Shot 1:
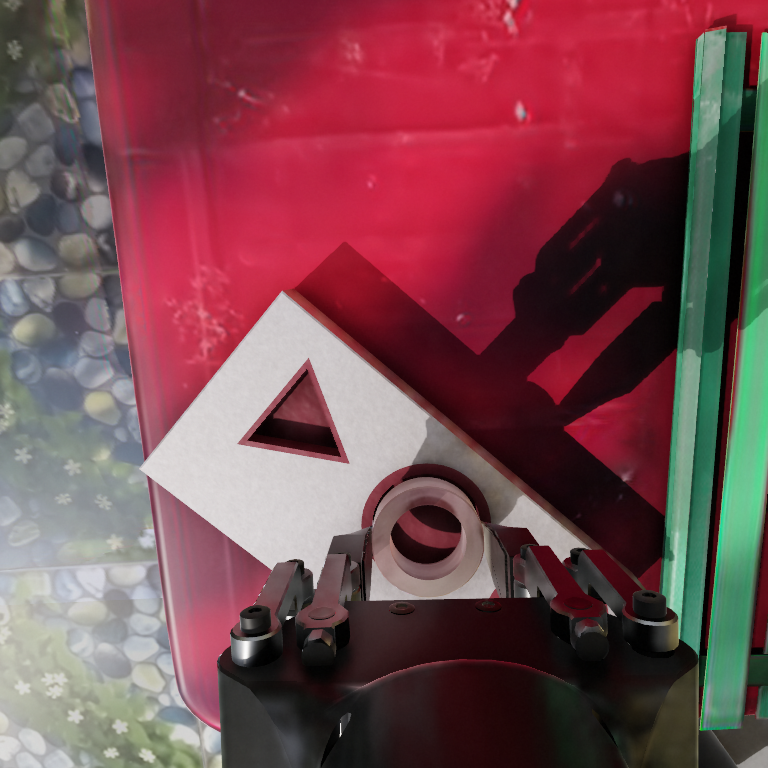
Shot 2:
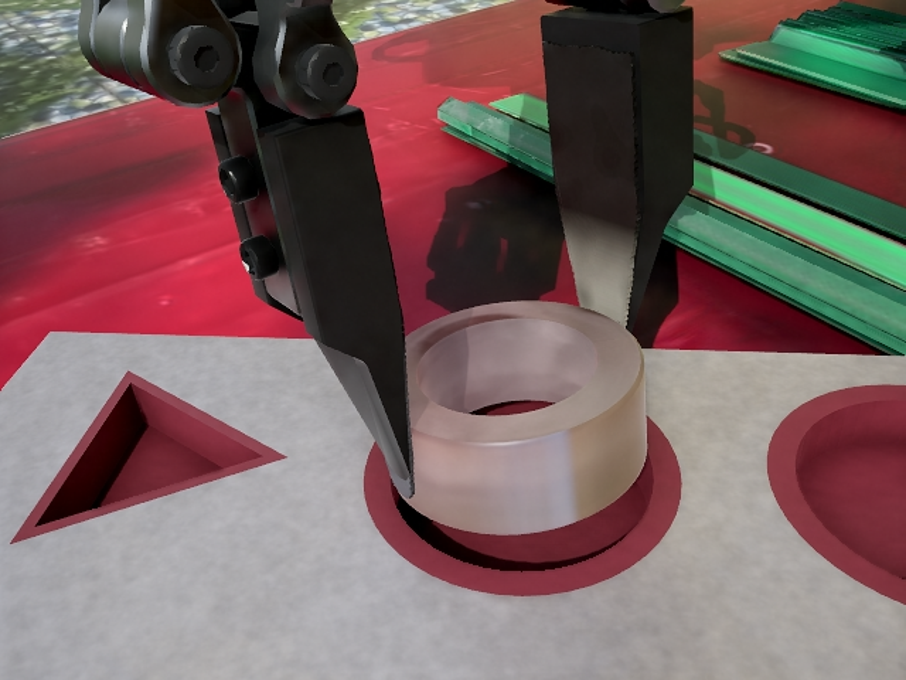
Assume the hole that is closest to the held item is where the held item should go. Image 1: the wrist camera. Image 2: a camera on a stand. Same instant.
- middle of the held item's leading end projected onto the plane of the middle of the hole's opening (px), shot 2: (517, 467)
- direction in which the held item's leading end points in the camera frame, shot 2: [0.13, 0.86, 0.49]
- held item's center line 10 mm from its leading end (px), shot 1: (427, 537)
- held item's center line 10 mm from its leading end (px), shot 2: (510, 398)
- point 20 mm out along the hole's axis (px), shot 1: (429, 548)
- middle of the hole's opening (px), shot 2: (520, 468)
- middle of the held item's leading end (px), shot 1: (425, 528)
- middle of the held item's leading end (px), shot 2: (516, 448)
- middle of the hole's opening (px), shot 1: (426, 525)
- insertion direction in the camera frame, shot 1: [0.01, -0.19, 0.98]
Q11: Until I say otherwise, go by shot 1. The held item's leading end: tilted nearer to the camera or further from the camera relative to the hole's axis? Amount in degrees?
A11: further, 7 degrees
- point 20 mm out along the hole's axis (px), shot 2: (519, 373)
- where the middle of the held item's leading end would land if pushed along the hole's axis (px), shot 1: (425, 524)
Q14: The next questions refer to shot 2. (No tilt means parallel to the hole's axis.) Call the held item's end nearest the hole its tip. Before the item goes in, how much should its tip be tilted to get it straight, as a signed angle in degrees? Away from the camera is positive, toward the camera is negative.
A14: +5°
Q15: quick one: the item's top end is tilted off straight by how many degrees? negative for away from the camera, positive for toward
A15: -5°
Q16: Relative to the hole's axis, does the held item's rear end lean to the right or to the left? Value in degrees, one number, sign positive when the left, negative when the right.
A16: 5
